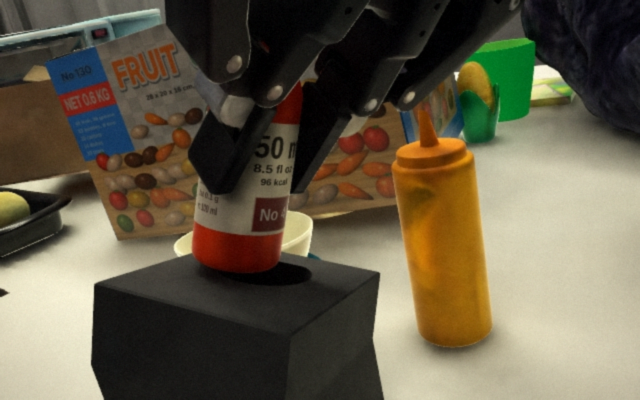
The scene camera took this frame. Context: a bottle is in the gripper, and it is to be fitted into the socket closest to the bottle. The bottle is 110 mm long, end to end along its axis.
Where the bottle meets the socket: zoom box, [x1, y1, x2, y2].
[100, 90, 340, 330]
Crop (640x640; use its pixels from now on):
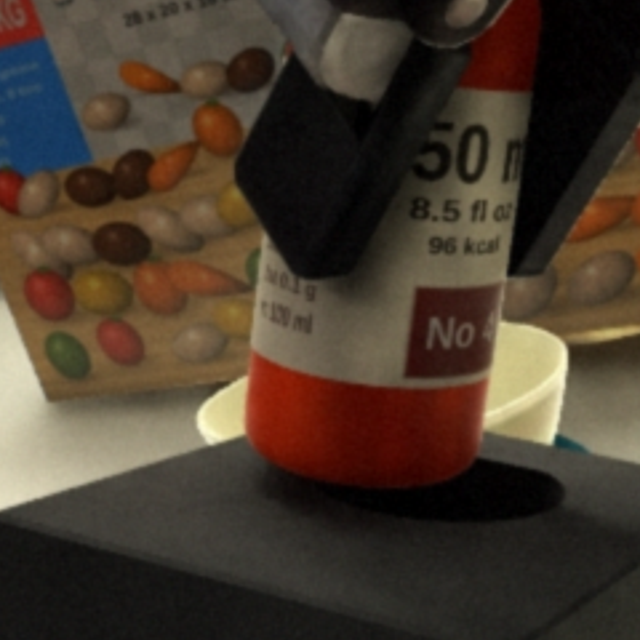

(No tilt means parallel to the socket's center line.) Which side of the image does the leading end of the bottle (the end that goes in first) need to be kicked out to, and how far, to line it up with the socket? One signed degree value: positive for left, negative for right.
-2°

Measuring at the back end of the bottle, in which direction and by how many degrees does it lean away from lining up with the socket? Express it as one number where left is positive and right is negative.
-2°

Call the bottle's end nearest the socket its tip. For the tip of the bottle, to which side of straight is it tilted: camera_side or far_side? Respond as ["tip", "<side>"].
["tip", "far_side"]

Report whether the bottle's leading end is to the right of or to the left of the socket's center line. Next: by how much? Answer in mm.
left, 11.2 mm

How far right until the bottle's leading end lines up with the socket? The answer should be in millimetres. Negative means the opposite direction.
11.2

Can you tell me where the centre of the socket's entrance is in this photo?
[439, 481]

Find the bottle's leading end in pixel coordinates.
[360, 455]

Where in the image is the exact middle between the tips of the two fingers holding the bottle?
[391, 236]

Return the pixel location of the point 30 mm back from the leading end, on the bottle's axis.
[386, 244]

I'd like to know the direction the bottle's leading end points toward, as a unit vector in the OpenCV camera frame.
[-0.14, 0.97, 0.19]

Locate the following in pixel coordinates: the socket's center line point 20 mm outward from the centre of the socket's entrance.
[451, 342]

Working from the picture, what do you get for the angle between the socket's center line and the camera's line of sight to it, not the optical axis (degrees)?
74°

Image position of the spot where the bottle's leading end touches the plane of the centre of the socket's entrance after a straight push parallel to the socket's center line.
[358, 477]
